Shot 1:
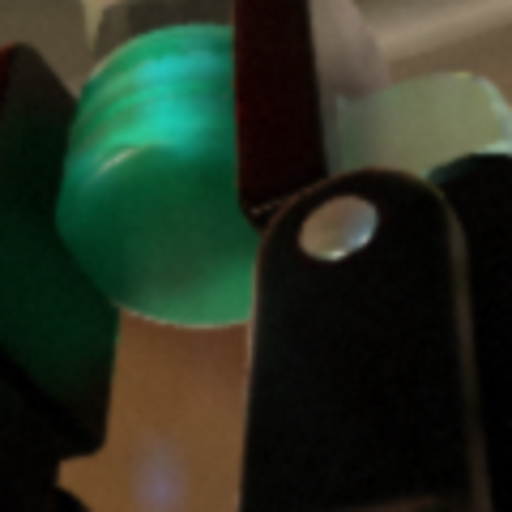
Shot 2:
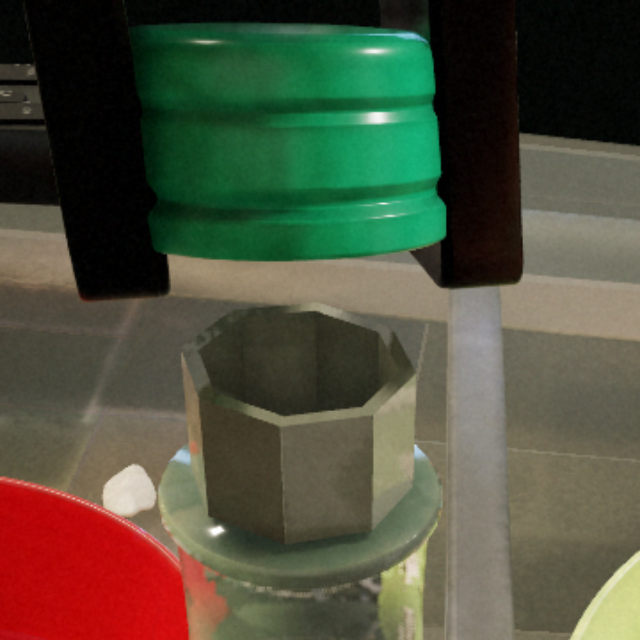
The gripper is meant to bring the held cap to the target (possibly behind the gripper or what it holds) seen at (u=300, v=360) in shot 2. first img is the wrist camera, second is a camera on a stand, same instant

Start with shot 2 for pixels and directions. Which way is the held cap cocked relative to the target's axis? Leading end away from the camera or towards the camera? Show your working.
If it were straight, the held cap would be seen about 61° from end-on
It's seen about 81° from end-on
Its rear end leans 81 - 61 = 20° away from the camera, so its leading end points towards the camera
Answer: towards
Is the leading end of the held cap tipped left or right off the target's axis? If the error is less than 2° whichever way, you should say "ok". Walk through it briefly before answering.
Leading end at (296, 237)
10 mm back along its center line: (284, 115)
If it were straight, that would be at (293, 127)
The difference has a component of 8.1 px left
At about 12.88 px/mm, that's 8.1 / 12.88 = 0.6 mm
Its rear end leans asin(0.6 / 10) = 3° that way, so its leading end points right
Answer: right
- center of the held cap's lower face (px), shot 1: (202, 129)
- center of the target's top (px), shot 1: (184, 38)
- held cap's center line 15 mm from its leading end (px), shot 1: (200, 226)
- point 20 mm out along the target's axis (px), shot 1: (216, 192)
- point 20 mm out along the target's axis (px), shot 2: (294, 155)
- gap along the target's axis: 12.4 mm
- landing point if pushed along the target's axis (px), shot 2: (299, 360)
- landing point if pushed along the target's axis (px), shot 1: (183, 37)
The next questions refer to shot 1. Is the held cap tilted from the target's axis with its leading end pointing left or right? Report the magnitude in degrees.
right, 8°
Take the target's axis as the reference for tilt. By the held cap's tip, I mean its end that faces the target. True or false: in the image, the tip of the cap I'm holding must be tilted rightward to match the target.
False
